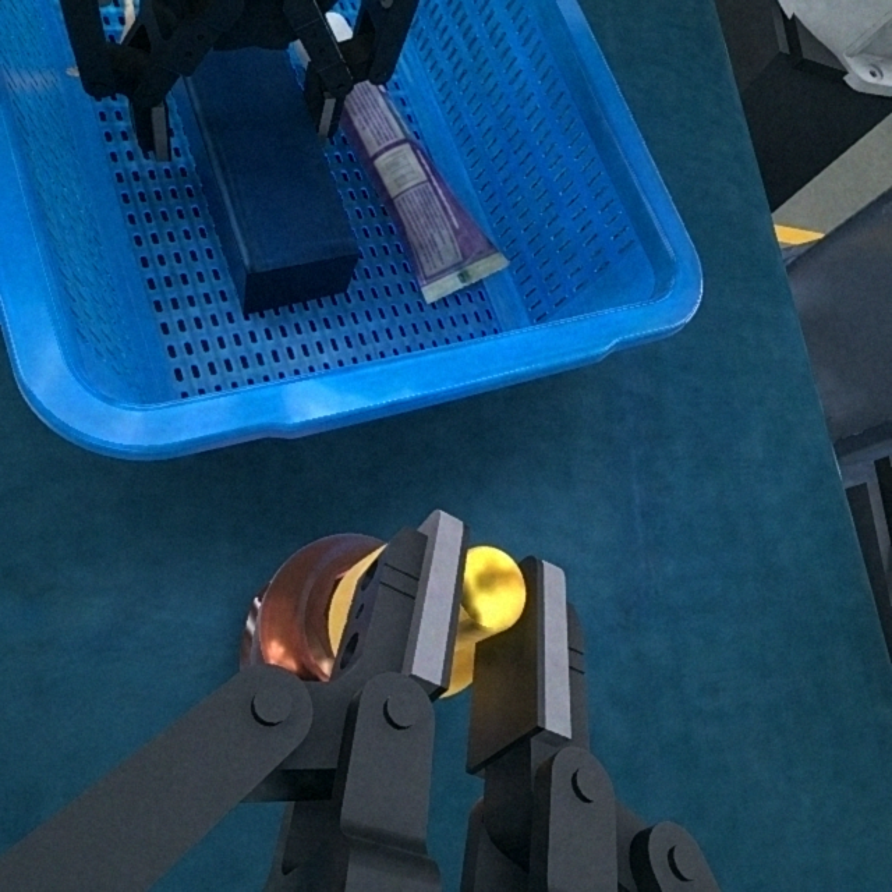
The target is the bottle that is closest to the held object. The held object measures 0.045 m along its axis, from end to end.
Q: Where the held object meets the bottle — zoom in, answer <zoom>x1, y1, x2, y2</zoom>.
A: <zoom>240, 510, 520, 790</zoom>
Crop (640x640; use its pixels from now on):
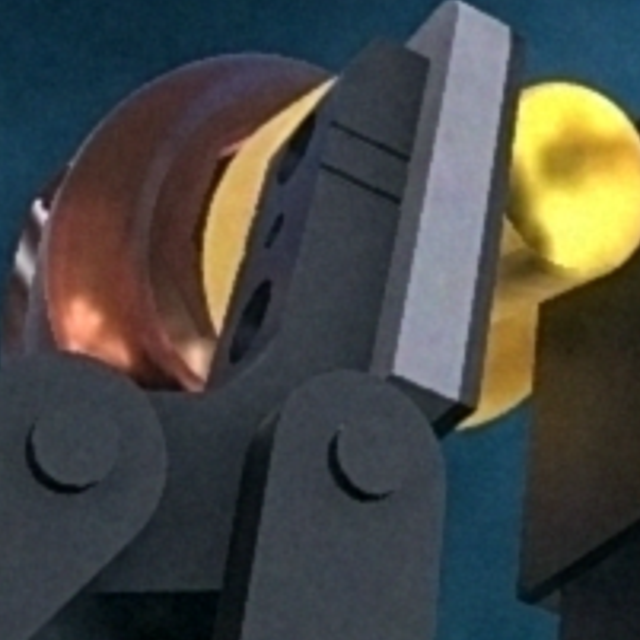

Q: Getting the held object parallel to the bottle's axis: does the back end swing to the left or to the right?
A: left

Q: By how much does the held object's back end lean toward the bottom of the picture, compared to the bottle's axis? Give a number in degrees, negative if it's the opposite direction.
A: -4

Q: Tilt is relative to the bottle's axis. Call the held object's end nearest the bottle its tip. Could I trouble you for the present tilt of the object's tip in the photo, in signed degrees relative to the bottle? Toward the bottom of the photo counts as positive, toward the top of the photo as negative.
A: +4°

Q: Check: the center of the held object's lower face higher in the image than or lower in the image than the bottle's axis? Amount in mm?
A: 5.5 mm lower

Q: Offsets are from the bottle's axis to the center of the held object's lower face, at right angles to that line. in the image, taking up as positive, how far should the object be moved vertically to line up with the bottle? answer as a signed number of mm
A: +5.5 mm

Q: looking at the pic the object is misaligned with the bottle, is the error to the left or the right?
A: to the right

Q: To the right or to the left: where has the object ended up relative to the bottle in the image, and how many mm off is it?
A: To the right, 1.7 mm
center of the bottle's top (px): (306, 230)
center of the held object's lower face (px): (360, 264)
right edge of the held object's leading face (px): (508, 272)
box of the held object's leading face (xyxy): [199, 100, 509, 442]
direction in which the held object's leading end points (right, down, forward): [-0.45, 0.37, 0.81]
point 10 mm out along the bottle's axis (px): (325, 220)
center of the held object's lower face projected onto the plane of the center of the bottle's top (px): (318, 278)
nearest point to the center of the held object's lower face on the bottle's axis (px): (346, 210)
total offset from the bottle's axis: 5.7 mm
